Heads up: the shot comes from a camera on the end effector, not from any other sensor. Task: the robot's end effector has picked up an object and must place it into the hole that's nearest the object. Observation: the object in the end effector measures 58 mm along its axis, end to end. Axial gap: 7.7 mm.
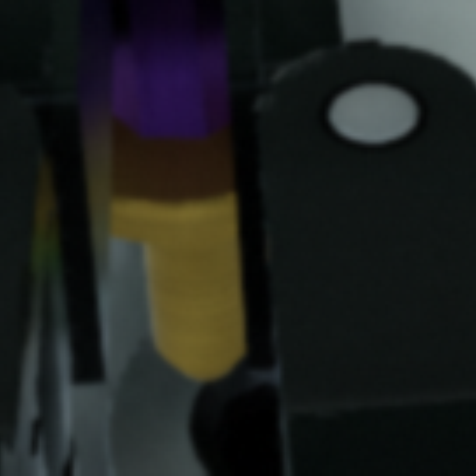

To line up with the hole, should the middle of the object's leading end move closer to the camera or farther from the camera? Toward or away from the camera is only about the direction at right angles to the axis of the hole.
closer
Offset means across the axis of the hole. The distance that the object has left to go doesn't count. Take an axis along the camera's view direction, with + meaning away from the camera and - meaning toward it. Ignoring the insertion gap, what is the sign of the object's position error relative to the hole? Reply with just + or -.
+
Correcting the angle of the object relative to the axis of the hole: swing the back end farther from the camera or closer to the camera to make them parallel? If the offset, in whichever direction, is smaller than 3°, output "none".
closer
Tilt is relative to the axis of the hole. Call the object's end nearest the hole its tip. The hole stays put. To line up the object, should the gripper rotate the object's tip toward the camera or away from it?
Rotate the tip 10° away from the camera.
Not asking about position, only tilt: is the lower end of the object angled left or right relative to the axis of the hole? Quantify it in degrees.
left, 1°
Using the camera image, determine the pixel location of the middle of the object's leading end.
[206, 357]
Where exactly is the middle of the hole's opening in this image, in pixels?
[268, 422]
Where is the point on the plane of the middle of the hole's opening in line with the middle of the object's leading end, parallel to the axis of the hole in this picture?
[213, 411]
